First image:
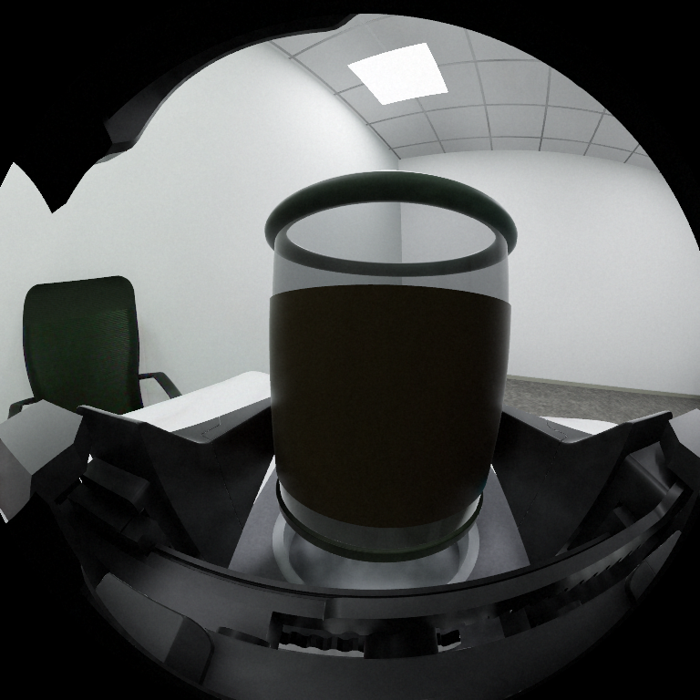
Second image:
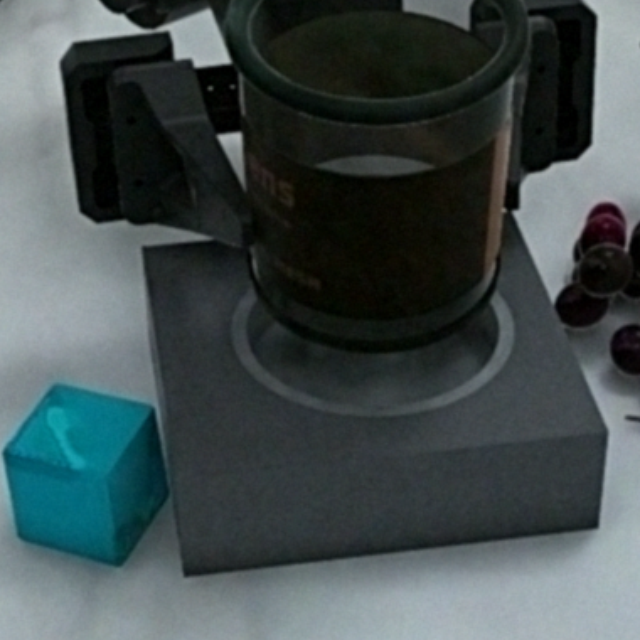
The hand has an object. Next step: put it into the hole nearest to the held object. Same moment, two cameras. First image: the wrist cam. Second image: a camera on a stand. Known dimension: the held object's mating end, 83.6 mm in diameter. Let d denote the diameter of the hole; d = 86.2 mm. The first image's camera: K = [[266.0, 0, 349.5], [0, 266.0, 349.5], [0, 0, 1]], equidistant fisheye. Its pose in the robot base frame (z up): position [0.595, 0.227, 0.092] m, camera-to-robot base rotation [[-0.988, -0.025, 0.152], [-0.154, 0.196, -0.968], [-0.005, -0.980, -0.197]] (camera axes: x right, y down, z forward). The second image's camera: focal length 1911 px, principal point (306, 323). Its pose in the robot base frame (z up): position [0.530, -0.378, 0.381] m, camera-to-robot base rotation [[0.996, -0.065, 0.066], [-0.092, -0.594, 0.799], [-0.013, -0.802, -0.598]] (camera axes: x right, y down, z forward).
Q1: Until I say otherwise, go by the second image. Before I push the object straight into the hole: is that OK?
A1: No. Tilt the object's rear end 8° away from the camera, pivoting on its lower end. Then guide it straight in.
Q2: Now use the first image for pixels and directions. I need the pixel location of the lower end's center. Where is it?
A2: (379, 489)
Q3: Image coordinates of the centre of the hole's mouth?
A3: (377, 528)
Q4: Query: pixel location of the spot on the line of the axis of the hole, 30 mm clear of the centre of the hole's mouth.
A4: (380, 481)
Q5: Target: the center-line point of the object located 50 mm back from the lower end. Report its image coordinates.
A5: (388, 370)
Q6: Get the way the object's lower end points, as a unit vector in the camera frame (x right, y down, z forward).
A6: [-0.03, 1.00, 0.07]
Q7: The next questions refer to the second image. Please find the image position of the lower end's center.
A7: (373, 265)
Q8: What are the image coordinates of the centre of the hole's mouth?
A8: (372, 326)
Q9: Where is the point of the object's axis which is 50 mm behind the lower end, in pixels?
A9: (375, 148)
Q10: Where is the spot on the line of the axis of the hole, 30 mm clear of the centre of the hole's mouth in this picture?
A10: (373, 253)
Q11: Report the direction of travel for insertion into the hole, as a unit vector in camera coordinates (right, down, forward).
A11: [0.01, 0.80, 0.60]
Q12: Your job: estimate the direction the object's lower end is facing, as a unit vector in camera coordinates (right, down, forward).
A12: [0.02, 0.72, 0.70]
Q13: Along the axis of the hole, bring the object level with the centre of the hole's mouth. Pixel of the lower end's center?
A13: (373, 327)
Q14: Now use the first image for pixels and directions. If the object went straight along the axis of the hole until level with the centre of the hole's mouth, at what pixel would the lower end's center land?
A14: (376, 527)
